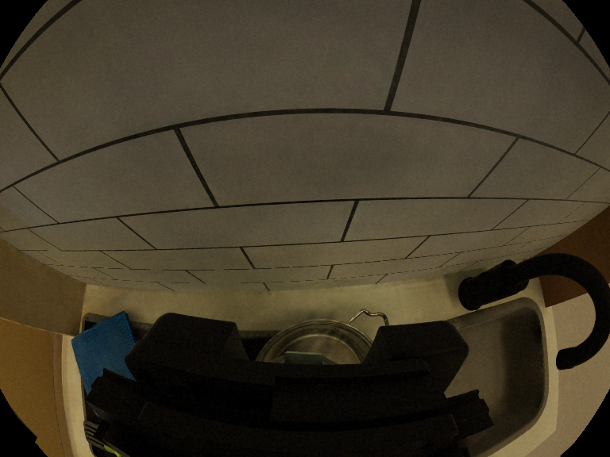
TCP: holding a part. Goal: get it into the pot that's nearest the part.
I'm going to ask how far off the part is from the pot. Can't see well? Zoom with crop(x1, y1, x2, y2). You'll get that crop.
crop(150, 180, 400, 430)
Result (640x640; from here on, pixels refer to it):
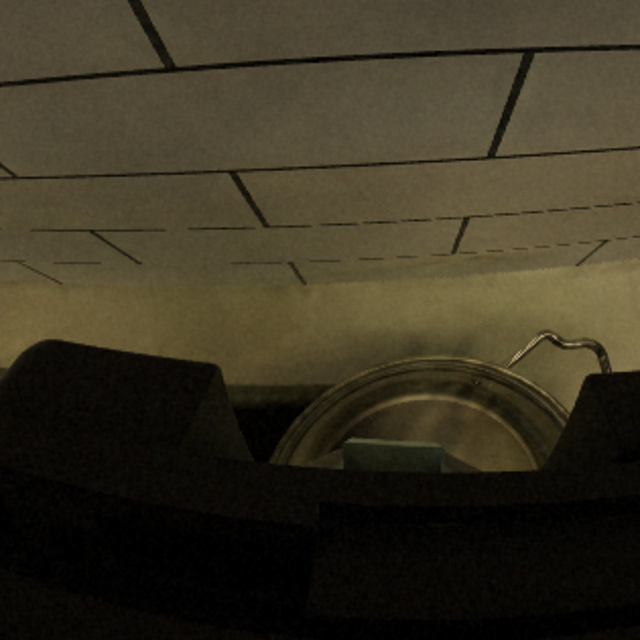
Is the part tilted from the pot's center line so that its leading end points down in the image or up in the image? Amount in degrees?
Can't tell exactly from this view: somewhere between 16.0 degrees up and 13.0 degrees down. A closer look or another angle would help.
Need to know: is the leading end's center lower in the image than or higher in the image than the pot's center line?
higher
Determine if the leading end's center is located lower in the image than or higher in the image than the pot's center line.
higher
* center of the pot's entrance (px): [435, 522]
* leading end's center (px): [391, 481]
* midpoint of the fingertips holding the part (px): [387, 464]
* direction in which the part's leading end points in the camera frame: [-0.01, 0.45, 0.90]
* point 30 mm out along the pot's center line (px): [443, 545]
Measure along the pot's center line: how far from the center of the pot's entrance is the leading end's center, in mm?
Hard to tell from nearly end-on: probably 0 to 16 mm. A look from the side would settle it.
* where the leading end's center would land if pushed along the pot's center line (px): [391, 478]
